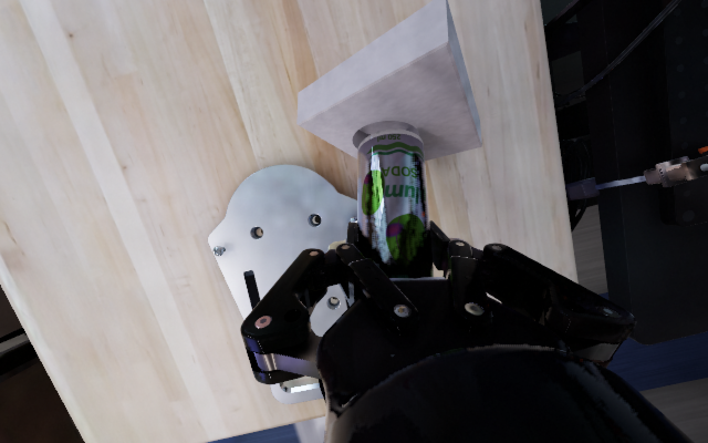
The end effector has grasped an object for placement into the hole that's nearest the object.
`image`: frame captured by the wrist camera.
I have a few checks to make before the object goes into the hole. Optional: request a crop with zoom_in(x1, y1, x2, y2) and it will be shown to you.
zoom_in(240, 70, 470, 300)
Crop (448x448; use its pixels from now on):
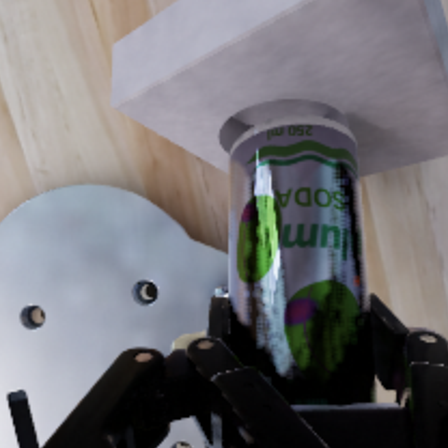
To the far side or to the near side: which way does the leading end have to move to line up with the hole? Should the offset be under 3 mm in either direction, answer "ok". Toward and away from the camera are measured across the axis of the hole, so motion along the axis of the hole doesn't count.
ok
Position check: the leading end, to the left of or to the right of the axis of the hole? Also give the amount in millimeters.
4 mm right
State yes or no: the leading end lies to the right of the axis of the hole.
Yes
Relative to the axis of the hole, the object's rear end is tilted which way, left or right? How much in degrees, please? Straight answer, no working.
1° right
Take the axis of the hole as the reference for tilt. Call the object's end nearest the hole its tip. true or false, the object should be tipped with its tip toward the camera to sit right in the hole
true
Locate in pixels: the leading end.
(291, 147)
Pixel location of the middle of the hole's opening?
(282, 137)
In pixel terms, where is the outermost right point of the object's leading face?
(347, 142)
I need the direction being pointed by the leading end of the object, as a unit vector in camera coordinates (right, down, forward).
[0.01, -0.97, 0.23]
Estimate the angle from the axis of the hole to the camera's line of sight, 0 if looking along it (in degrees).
62
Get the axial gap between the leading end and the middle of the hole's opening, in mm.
5
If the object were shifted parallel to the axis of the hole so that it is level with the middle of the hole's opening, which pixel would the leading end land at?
(291, 136)
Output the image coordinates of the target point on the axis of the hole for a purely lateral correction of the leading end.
(282, 147)
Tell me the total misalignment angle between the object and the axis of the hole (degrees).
6
